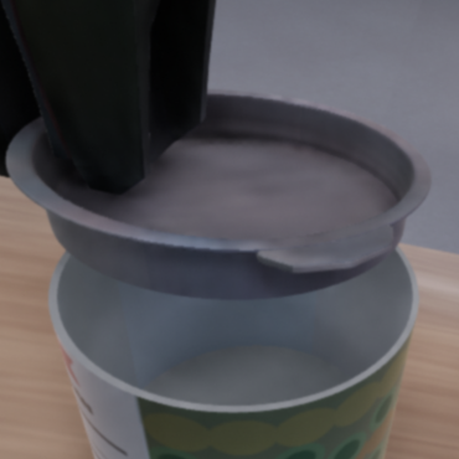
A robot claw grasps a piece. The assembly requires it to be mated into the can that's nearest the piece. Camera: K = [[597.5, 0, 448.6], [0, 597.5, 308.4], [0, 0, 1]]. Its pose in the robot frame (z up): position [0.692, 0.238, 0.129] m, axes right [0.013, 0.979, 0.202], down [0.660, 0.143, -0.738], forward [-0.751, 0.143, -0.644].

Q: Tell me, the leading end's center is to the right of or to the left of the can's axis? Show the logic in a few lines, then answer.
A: Leading end at [241, 205], can at [250, 276]
Gap along the axis ≈ 10.3 mm
Pushed straight in, it lands at [242, 250]
Its miss has a component of 7.2 px to the left
Scale that way ≈ 5.61 px/mm
Offset = 7.2 / 5.61 = 1.3 mm
So: left
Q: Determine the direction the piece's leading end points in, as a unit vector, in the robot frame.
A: [0.11, 0.03, -0.99]
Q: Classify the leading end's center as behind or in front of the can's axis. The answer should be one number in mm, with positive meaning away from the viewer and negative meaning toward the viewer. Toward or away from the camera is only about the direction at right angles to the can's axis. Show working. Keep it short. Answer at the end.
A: Leading end at [241, 205], can at [250, 276]
Gap along the axis ≈ 10.3 mm
Pushed straight in, it lands at [242, 250]
Its miss has a component of 25.2 px away from the viewer
Scale that way ≈ 3.31 px/mm
Offset = 25.2 / 3.31 = 7.6 mm
So: 7.6
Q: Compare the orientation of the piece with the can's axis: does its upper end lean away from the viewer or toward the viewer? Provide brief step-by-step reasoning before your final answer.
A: Leading end at [241, 205]
10 mm back along its center line: [239, 152]
If it were straight, that would be at [240, 155]
The difference has a component of 3.2 px away from the viewer
At about 2.9 px/mm, that's 3.2 / 2.9 = 1.1 mm
Its upper end leans asin(1.1 / 10) = 6° that way, so its leading end points toward the viewer
So: away
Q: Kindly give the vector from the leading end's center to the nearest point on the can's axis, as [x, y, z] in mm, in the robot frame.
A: [7.1, 3.1, 0.0]
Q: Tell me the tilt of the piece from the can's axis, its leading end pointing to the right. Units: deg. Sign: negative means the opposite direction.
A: 0
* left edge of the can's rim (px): [58, 276]
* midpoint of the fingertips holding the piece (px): [82, 140]
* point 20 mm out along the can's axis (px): [249, 180]
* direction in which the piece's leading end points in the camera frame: [-0.17, 0.81, 0.56]
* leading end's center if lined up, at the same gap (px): [249, 230]
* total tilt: 6°
